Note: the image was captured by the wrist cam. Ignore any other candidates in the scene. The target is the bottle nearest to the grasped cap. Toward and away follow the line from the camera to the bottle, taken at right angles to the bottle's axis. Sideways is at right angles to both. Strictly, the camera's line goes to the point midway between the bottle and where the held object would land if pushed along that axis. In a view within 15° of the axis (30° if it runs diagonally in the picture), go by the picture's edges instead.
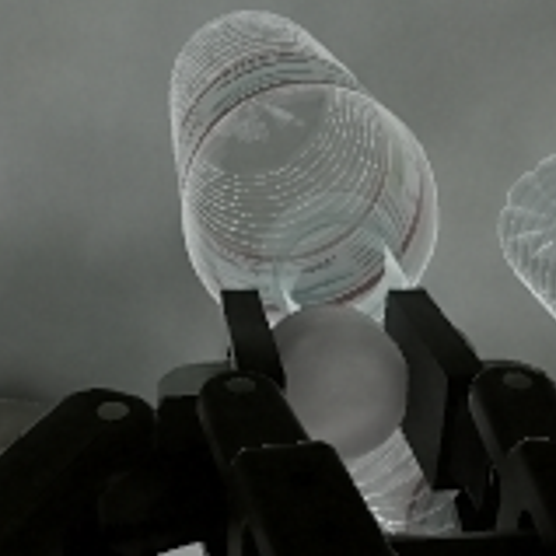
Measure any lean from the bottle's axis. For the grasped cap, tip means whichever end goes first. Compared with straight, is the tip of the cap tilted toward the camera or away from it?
The tip is tilted 11° away from the camera.

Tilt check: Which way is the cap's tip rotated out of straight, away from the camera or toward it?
The tip is rotated 11° away from the camera.

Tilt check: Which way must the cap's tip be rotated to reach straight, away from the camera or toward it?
The tip must be rotated 11° toward the camera.

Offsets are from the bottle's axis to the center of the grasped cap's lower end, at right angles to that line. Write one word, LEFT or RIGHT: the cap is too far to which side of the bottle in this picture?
LEFT

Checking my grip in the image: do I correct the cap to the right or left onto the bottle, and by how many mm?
Right, 9.8 mm

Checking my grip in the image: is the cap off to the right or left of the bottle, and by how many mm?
Left, 9.8 mm

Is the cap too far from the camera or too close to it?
Too far from the camera, by 4.4 mm.
